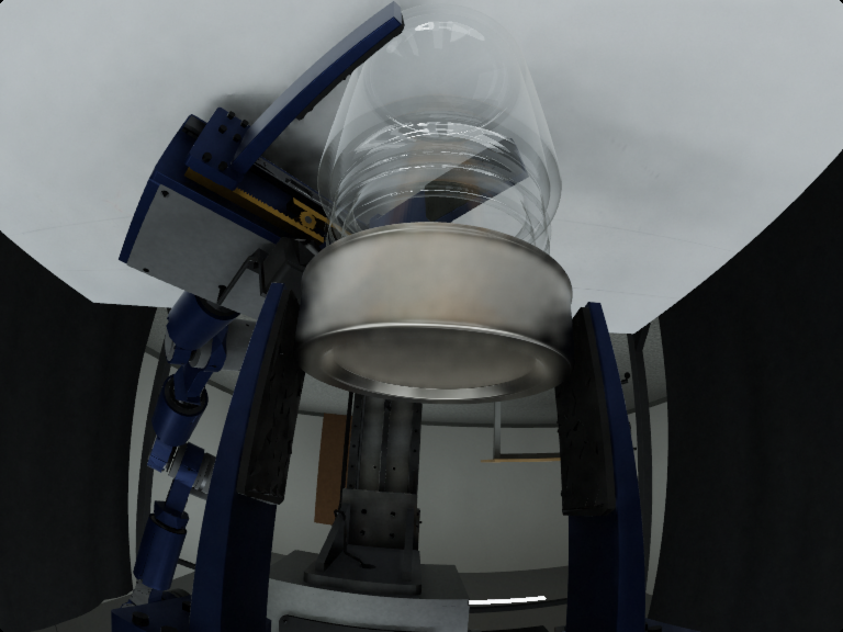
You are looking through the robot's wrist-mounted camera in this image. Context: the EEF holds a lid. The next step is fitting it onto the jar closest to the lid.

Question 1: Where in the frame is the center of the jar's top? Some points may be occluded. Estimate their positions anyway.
(436, 266)
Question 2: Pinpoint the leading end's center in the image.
(436, 306)
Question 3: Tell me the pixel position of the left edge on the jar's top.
(327, 263)
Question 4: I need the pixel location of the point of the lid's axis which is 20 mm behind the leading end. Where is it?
(432, 376)
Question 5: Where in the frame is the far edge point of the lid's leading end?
(434, 349)
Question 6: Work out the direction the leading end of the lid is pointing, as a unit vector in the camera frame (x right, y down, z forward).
[0.06, -0.91, 0.41]
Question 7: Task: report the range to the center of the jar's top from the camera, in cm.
9.8 cm
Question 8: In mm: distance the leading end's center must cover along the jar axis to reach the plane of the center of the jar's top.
9.1 mm
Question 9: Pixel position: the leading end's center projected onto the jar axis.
(435, 296)
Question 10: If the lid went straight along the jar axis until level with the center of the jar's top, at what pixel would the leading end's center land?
(437, 277)
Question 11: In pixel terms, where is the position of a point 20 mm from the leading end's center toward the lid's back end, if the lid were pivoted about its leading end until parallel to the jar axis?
(432, 377)
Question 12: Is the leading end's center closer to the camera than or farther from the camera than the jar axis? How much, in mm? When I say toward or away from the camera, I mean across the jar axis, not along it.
farther, 6.1 mm
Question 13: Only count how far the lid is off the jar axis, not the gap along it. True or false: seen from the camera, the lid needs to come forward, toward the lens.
True
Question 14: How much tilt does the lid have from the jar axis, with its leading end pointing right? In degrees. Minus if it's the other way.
0
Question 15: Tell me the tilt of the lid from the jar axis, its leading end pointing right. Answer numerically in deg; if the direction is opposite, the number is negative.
0
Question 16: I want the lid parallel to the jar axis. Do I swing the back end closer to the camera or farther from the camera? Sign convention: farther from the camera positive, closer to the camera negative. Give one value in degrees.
1
